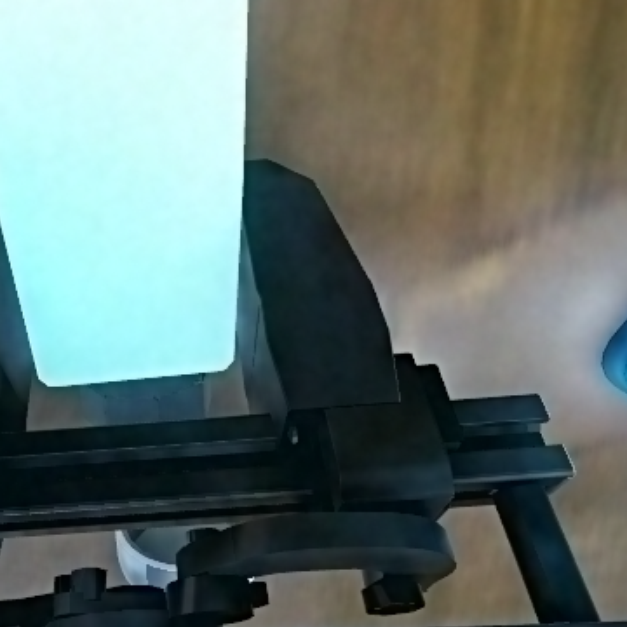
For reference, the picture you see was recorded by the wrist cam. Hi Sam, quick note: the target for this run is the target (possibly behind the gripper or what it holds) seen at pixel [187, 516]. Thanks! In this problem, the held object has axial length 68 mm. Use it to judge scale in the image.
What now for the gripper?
Shift the held object 6 mm right and 3 mm farther from the camera. Then push it straight in.
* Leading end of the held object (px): [148, 406]
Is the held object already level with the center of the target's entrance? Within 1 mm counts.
No
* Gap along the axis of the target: 25 mm
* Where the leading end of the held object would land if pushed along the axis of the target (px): [158, 530]
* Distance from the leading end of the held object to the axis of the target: 7 mm
